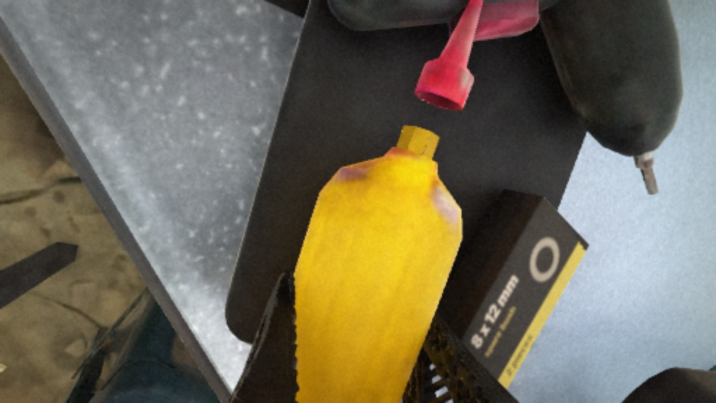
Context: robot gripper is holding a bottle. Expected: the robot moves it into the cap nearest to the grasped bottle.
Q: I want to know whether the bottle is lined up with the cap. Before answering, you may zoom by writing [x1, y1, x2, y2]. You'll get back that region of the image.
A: [300, 40, 540, 280]
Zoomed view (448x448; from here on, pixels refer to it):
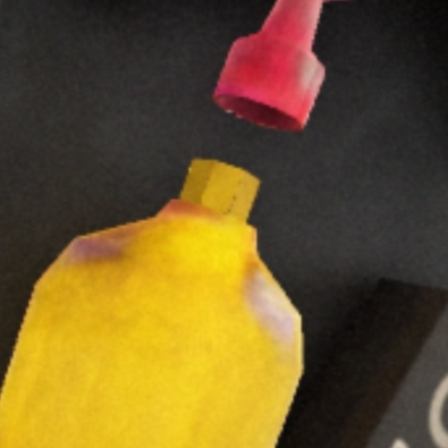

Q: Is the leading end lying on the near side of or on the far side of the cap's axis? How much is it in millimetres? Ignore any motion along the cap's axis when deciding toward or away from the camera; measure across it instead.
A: Hard to tell from this view: probably between 5 mm to the near side and 5 mm to the far side. A closer look or another angle would help.

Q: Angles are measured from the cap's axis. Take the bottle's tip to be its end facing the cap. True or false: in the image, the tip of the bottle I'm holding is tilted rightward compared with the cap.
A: False

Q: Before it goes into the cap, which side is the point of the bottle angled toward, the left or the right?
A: It's angled toward the left.

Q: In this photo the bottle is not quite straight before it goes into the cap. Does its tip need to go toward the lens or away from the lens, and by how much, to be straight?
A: Toward the lens, 7°

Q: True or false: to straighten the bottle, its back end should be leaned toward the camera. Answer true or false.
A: false

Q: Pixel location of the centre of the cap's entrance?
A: (257, 112)

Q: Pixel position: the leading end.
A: (224, 173)

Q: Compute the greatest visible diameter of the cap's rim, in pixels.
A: 82 px

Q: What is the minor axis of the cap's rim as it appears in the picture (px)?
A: 20 px

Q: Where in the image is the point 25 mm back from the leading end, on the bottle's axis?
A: (184, 286)

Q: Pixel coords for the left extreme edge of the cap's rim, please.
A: (219, 98)

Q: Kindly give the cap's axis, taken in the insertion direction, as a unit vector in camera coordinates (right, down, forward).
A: [0.36, -0.92, -0.15]

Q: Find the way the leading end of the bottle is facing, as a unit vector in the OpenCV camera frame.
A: [0.33, -0.94, -0.03]

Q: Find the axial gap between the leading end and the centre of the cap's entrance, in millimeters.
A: 14 mm

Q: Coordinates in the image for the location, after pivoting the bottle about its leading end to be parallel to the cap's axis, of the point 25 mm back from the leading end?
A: (179, 284)

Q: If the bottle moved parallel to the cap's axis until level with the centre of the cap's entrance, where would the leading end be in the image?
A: (251, 107)
